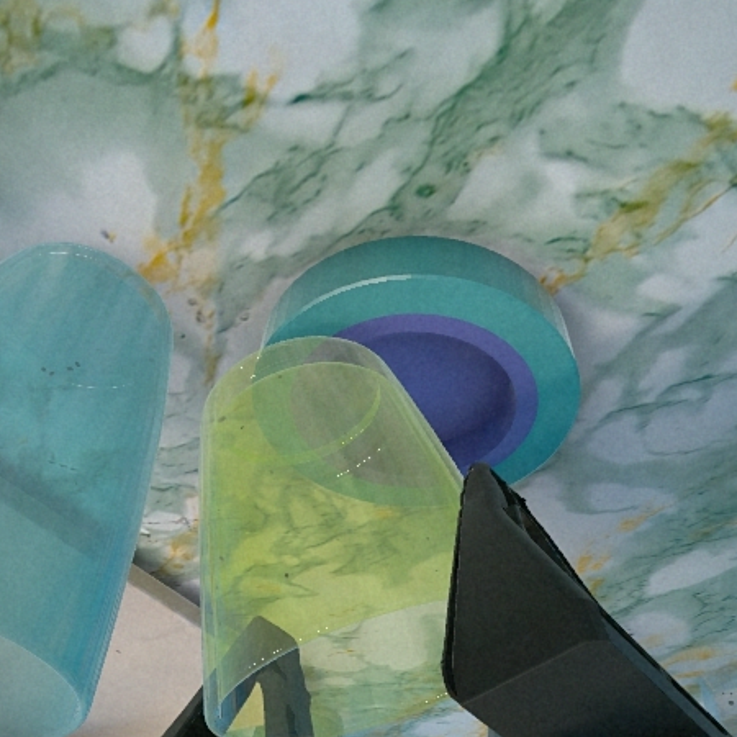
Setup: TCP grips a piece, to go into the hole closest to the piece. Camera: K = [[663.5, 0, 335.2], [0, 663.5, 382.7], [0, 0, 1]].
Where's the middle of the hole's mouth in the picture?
[411, 411]

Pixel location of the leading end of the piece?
[297, 403]

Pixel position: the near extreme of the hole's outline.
[424, 332]

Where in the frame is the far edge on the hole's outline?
[401, 475]

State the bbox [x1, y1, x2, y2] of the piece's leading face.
[202, 332, 387, 461]

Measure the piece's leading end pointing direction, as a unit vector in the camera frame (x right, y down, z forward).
[-0.27, -0.72, 0.64]

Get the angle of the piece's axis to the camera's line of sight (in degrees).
51°

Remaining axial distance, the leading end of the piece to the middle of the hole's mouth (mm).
9.3 mm

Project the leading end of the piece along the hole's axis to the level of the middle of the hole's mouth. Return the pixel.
[301, 381]

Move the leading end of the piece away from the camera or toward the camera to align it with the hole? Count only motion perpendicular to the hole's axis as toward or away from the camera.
away

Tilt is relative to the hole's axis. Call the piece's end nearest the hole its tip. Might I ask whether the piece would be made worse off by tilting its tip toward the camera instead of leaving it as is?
Yes

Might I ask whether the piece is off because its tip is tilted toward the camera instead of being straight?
Yes

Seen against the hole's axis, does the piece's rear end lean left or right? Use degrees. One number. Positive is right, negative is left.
20

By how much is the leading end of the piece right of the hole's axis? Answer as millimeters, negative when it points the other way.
-34.0

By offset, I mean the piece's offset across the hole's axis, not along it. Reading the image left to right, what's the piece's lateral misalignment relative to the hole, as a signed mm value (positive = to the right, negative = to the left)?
-34.0 mm
